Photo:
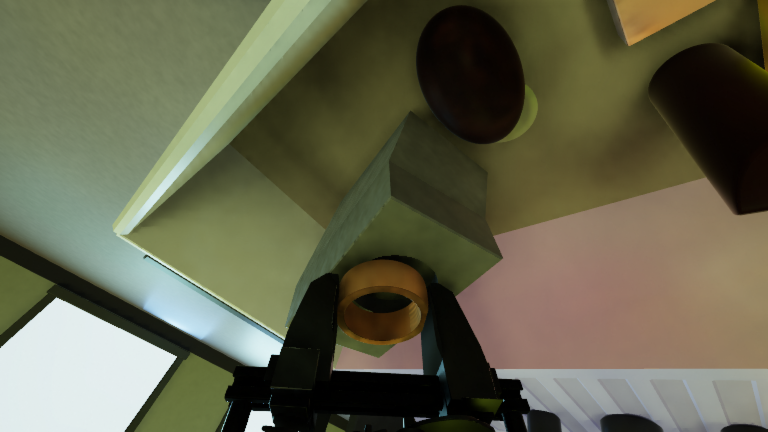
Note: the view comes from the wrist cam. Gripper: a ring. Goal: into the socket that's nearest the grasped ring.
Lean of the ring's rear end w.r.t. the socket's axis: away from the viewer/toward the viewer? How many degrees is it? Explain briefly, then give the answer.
If it were straight, the ring would be seen about 51° from end-on
It's seen about 49° from end-on
Its rear end leans 51 - 49 = 2° toward the viewer, so its leading end points away from the viewer
Answer: toward, 2°
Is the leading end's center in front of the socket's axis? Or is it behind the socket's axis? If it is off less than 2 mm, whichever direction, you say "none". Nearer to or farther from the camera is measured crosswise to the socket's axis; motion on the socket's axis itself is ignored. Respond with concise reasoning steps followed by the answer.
Leading end at (382, 290), socket at (393, 287)
Gap along the axis ≈ 1.9 mm
Pushed straight in, it lands at (382, 287)
Its miss has a component of 0.4 px toward the viewer
Scale that way ≈ 1.41 px/mm
Offset = 0.4 / 1.41 = 0.3 mm
Answer: none
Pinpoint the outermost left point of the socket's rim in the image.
(348, 288)
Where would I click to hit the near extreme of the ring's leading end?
(380, 258)
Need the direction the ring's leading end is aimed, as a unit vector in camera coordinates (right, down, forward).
[-0.01, -0.58, 0.82]
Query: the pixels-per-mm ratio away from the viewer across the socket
1.4
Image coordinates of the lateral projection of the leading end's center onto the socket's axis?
(393, 290)
